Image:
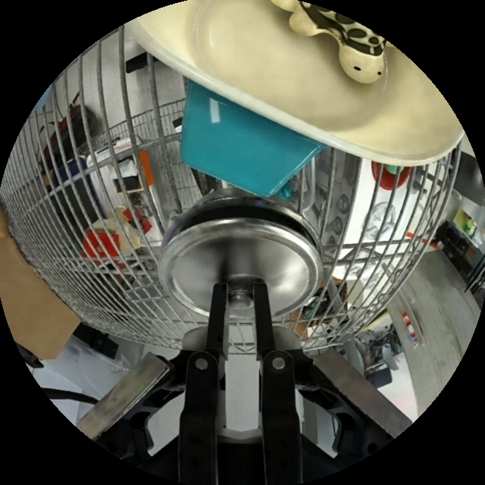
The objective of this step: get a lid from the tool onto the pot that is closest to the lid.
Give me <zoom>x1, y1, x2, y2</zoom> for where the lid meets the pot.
<zoom>100, 160, 370, 430</zoom>
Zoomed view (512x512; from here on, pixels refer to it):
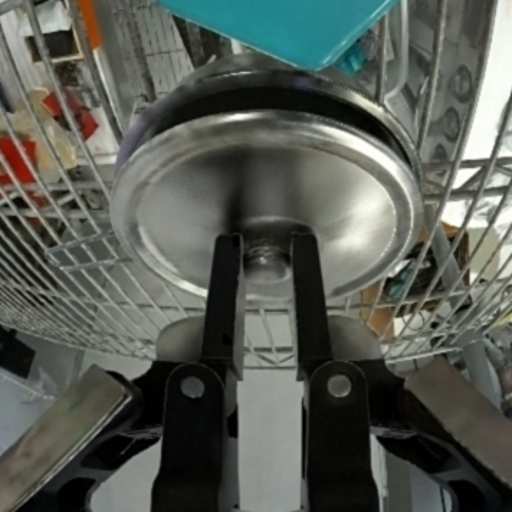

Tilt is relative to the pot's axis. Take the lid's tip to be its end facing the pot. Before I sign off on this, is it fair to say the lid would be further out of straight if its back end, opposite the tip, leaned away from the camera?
Yes

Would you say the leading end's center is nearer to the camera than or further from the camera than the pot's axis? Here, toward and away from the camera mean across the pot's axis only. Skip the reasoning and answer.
further

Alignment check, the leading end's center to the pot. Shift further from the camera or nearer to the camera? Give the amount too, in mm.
nearer, 5.7 mm

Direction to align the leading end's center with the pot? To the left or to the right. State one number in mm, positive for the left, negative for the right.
-0.4

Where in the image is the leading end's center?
(266, 244)

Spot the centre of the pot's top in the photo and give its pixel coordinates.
(268, 220)

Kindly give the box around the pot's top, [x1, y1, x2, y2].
[113, 71, 424, 293]

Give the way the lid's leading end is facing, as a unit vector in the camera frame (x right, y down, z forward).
[0.00, -0.65, 0.76]

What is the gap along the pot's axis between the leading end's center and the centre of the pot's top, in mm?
5.1 mm

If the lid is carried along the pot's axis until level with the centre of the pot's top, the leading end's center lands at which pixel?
(267, 231)
